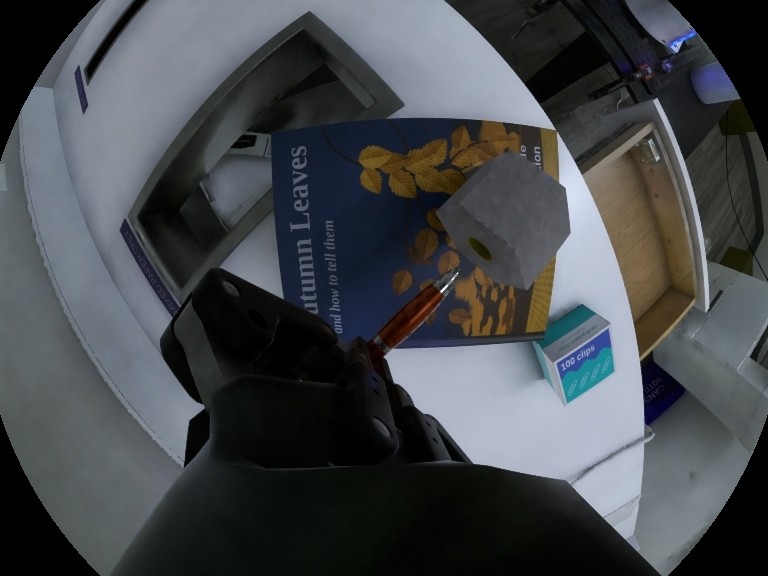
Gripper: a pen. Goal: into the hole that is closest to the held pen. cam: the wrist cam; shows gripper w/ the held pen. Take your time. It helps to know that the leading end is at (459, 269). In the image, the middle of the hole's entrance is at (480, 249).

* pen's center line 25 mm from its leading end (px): (424, 303)
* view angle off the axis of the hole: 70°
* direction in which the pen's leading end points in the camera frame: [0.70, -0.70, -0.14]
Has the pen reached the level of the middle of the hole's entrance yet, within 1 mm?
no
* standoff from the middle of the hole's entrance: 13.7 mm
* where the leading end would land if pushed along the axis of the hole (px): (476, 250)
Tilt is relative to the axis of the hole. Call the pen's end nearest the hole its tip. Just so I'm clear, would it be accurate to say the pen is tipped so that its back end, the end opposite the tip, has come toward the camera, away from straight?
No
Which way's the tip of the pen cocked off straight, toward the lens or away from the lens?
Toward
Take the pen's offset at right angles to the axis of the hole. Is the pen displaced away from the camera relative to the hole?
Yes
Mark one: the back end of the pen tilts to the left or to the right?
left
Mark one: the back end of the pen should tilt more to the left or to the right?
right
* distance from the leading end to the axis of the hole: 5.5 mm
